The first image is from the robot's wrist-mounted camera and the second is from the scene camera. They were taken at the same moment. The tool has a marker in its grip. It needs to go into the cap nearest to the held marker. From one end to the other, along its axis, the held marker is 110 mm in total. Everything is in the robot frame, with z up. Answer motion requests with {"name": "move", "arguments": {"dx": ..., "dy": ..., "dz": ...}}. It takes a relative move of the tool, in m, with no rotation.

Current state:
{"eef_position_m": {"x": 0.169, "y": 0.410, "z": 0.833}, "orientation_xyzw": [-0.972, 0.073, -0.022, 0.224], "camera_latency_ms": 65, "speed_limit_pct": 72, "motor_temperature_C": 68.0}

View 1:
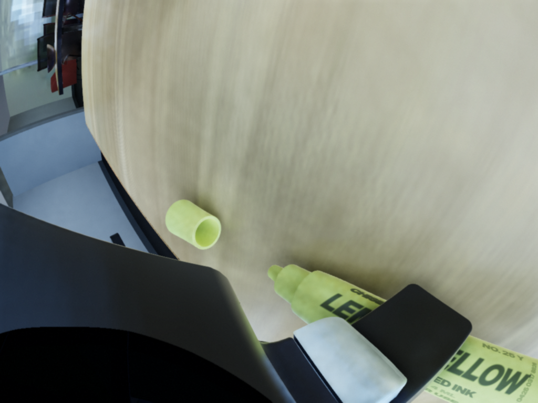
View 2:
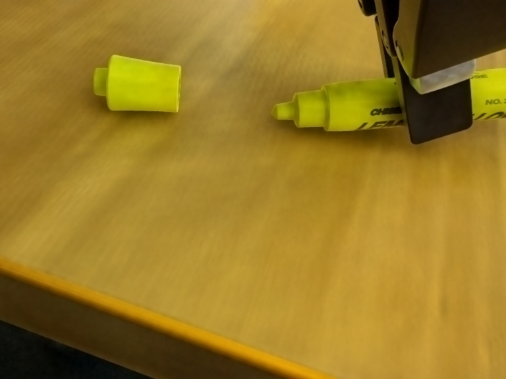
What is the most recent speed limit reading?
72%
